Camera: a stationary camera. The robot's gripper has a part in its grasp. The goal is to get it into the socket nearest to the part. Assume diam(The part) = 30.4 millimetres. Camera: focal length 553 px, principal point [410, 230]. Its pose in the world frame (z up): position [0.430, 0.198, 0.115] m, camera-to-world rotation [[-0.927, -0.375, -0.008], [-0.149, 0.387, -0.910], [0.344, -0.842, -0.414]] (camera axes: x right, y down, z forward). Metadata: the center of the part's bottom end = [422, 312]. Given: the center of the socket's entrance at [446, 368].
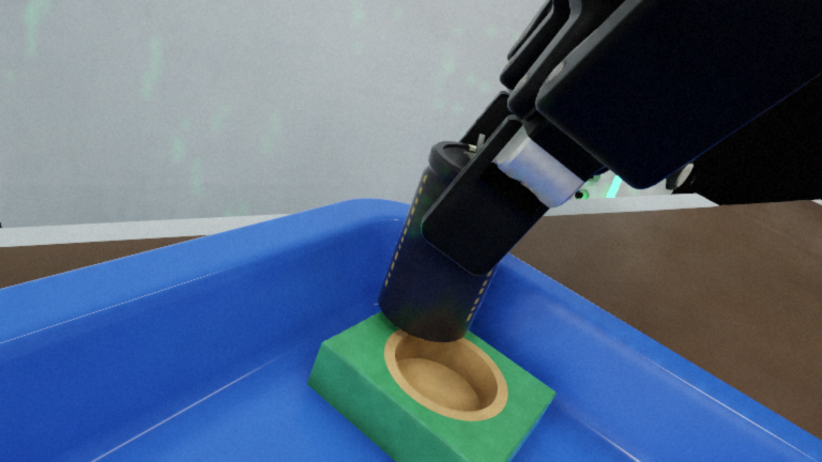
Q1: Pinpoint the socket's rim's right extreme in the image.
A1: [497, 394]
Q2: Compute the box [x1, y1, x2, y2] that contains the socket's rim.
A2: [395, 332, 497, 411]
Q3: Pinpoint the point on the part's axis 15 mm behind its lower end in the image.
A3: [439, 273]
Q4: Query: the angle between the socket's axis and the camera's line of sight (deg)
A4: 54 degrees
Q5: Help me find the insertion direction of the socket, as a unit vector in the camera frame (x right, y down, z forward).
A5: [-0.34, 0.84, 0.41]
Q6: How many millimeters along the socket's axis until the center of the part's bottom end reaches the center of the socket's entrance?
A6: 3.1 mm
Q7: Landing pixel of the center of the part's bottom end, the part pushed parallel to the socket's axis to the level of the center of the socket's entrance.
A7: [419, 319]
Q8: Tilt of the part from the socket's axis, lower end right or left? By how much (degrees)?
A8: Right, 2 degrees
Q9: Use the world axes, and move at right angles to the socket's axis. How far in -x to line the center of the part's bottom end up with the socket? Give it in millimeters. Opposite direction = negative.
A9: 11.1
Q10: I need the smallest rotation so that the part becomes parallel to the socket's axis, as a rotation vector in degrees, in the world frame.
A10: [0, -2, 0]
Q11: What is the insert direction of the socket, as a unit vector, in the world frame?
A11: [0.00, 0.00, -1.00]
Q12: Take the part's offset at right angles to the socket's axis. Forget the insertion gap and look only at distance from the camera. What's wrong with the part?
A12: Too far from the camera.
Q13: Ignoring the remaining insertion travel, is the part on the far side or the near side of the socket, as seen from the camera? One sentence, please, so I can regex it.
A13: It is on the far side.
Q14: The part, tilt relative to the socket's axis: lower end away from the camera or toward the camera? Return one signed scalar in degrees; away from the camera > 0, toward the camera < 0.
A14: 1
